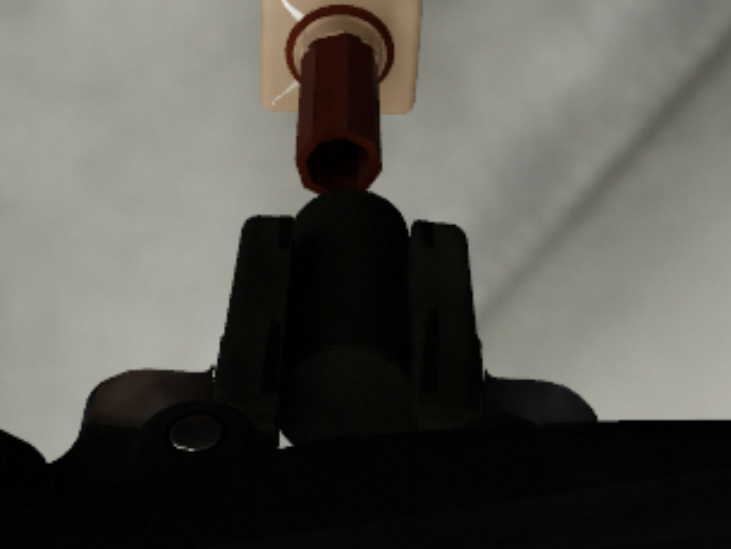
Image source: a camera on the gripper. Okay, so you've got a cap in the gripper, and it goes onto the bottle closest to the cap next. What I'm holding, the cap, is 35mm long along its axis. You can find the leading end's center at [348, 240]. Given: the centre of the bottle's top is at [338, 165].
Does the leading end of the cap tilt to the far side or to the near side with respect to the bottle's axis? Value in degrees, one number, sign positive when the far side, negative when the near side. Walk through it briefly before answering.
If it were straight, the cap would be seen about 38° from end-on
It's seen about 33° from end-on
Its tail end leans 38 - 33 = 5° to the near side, so its leading end points to the far side
So: 5

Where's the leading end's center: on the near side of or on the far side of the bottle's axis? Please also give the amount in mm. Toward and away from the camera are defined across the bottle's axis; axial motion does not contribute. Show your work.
Leading end at [348, 240], bottle at [338, 165]
Gap along the axis ≈ 11.4 mm
Pushed straight on, it lands at [348, 191]
Its miss has a component of 25.9 px to the far side
Scale that way ≈ 5.62 px/mm
Offset = 25.9 / 5.62 = 4.6 mm
So: 4.6 mm to the far side

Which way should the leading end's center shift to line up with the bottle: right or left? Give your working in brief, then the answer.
Leading end at [348, 240], bottle at [338, 165]
Gap along the axis ≈ 11.4 mm
Pushed straight on, it lands at [348, 191]
Its miss has a component of 10.5 px right
Scale that way ≈ 6.85 px/mm
Offset = 10.5 / 6.85 = 1.5 mm
So: left

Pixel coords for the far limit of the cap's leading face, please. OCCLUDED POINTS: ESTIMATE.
[348, 291]

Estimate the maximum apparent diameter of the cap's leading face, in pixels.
121

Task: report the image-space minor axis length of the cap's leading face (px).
103

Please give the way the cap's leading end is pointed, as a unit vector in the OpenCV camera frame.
[-0.07, -0.35, 0.94]

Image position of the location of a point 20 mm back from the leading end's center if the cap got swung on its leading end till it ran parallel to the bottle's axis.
[348, 341]
